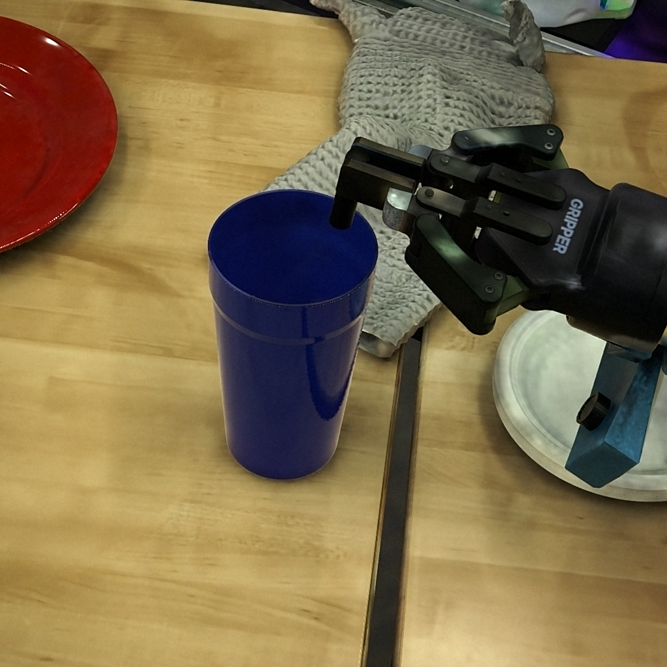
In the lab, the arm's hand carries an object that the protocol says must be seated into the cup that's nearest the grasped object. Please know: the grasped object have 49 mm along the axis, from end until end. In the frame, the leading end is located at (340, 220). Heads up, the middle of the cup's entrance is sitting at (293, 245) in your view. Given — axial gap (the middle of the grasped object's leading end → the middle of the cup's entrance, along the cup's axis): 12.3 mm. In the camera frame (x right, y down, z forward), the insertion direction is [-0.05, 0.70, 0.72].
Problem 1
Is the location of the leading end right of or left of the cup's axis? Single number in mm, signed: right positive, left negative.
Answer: 23.2
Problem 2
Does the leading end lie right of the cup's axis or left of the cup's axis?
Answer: Right
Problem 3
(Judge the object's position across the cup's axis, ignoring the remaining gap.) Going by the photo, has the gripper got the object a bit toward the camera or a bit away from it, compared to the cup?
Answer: A bit away from the camera, 7.2 mm.
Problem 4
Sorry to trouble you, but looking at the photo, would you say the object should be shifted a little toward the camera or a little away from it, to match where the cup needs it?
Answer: toward
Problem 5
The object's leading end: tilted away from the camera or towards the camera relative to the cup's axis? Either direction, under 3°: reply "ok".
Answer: Away
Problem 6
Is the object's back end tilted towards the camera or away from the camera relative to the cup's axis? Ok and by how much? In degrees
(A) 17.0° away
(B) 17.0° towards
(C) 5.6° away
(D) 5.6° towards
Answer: D
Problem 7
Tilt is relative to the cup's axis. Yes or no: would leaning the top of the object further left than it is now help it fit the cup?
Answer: yes
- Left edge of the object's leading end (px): (328, 219)
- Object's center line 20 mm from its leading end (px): (347, 194)
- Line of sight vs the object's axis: 42.8°
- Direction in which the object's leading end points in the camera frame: [-0.17, 0.61, 0.77]
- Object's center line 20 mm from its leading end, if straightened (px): (342, 191)
